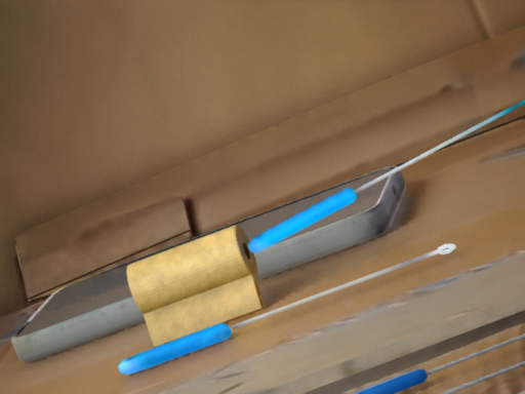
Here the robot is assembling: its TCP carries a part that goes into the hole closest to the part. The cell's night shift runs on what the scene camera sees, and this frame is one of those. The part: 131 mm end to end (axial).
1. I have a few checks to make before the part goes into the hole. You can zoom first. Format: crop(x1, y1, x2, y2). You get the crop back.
crop(220, 180, 330, 290)
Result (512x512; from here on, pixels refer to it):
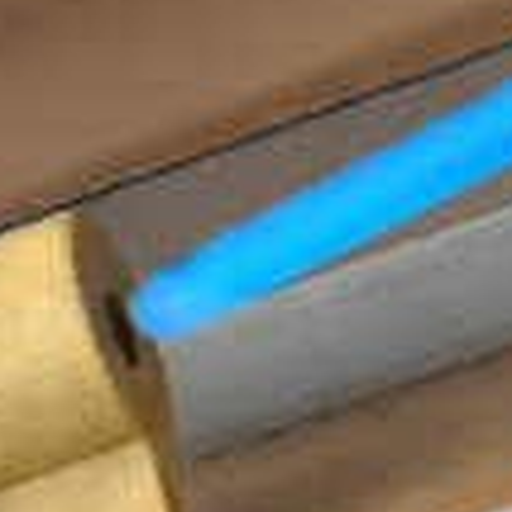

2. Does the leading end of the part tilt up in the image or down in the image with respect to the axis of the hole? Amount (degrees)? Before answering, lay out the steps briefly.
Leading end at (133, 320)
30 mm back along its center line: (461, 147)
If it were straight, that would be at (478, 194)
The difference has a component of 49.5 px up in the image
At about 12.44 px/mm, that's 49.5 / 12.44 = 4.0 mm
Its back end leans asin(4.0 / 30) = 8° that way, so its leading end points down in the image
Answer: 8 degrees down

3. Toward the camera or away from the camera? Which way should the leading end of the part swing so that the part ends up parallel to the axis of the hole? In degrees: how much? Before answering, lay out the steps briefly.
If it were straight, the part would be seen about 77° from end-on
It's seen about 81° from end-on
Its back end leans 81 - 77 = 4° away from the camera, so its leading end points toward the camera
Answer: 4 degrees away
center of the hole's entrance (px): (121, 328)
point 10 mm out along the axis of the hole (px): (236, 287)
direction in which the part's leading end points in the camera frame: [-0.87, 0.47, 0.13]
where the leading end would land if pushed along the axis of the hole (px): (125, 323)
